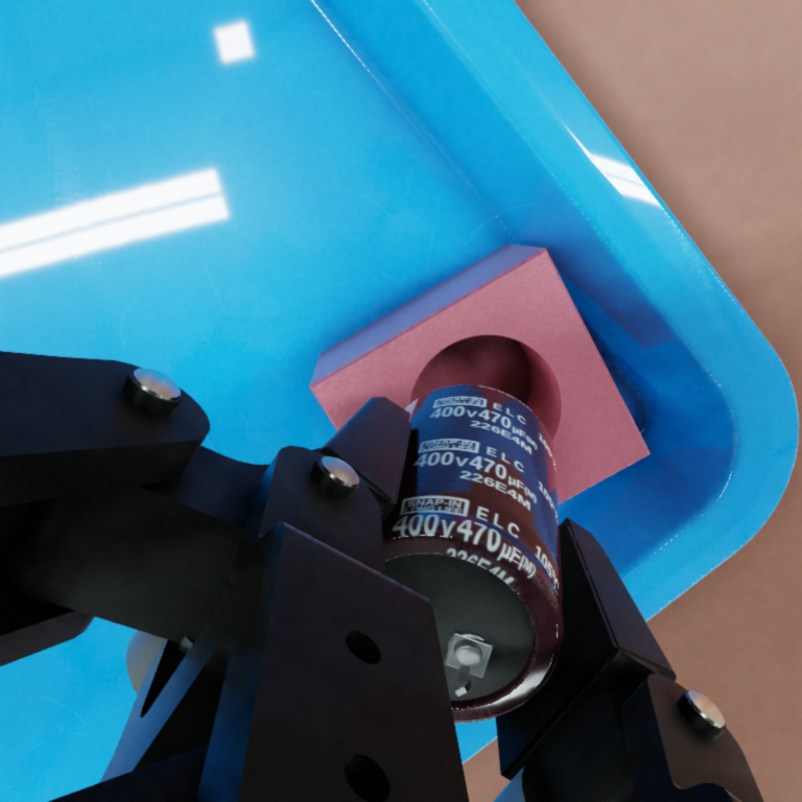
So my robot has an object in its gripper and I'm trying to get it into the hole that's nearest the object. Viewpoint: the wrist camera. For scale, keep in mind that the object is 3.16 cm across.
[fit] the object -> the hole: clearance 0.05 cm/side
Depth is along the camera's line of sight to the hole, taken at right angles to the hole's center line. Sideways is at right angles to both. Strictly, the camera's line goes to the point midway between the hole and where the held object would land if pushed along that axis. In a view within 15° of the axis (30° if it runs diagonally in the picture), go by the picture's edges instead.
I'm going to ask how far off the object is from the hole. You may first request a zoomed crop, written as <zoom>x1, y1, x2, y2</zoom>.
<zoom>310, 270, 780, 740</zoom>
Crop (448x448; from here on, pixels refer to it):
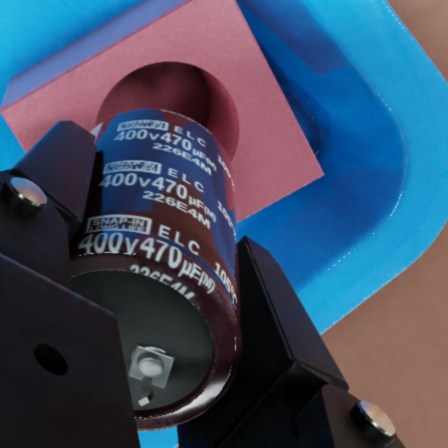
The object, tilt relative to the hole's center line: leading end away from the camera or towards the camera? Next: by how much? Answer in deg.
2 deg towards
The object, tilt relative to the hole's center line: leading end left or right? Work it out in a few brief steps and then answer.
Leading end at (151, 181)
30 mm back along its center line: (134, 273)
If it were straight, that would be at (180, 245)
The difference has a component of 54.5 px left
At about 6.5 px/mm, that's 54.5 / 6.5 = 8.4 mm
Its back end leans asin(8.4 / 30) = 16° that way, so its leading end points right
Final answer: right
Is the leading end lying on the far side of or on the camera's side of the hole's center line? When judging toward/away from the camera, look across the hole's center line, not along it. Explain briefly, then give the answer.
Leading end at (151, 181), hole at (167, 133)
Gap along the axis ≈ 19.5 mm
Pushed straight in, it lands at (139, 152)
Its miss has a component of 3.4 px away from the camera
Scale that way ≈ 4.27 px/mm
Offset = 3.4 / 4.27 = 0.8 mm
Final answer: far side
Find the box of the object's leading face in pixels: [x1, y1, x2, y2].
[73, 106, 234, 249]
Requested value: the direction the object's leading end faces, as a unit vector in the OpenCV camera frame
[0.18, -0.40, 0.90]
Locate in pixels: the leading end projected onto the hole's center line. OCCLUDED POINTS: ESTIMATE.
(184, 159)
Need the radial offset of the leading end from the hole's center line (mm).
7.6
